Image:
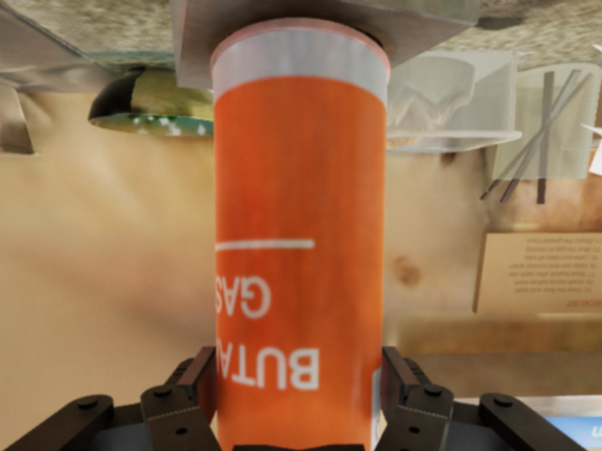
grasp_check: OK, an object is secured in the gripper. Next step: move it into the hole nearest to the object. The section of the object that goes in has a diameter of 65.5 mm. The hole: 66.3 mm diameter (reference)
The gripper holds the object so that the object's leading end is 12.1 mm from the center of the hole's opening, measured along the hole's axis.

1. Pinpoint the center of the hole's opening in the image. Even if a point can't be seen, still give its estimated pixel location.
x=301, y=54
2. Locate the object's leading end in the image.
x=300, y=75
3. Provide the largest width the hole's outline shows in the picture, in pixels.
165 px
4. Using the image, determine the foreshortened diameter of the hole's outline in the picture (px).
58 px
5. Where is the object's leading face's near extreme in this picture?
x=300, y=15
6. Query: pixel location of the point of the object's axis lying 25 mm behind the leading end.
x=300, y=144
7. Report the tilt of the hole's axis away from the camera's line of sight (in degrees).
73°
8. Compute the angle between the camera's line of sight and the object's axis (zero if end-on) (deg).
63°
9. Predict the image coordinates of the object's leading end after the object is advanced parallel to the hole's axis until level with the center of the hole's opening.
x=300, y=38
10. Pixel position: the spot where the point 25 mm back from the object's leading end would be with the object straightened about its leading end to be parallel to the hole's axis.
x=301, y=147
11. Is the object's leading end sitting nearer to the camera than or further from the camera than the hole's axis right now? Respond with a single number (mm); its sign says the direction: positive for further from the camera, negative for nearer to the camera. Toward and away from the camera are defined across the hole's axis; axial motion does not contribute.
-18
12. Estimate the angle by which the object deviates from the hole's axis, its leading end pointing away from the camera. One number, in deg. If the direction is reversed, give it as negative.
12
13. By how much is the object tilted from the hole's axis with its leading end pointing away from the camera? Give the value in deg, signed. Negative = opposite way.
12
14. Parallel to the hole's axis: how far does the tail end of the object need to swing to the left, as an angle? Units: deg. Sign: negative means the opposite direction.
-1
